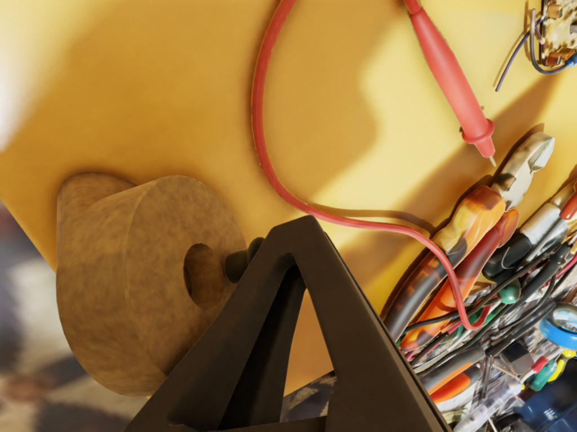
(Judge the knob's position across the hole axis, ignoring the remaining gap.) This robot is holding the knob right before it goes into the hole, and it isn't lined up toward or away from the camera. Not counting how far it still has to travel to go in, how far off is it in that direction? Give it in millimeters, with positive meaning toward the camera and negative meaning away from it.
-11.4 mm
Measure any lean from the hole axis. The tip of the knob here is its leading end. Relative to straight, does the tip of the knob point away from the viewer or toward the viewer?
away
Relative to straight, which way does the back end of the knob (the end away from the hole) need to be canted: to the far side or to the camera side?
Far side
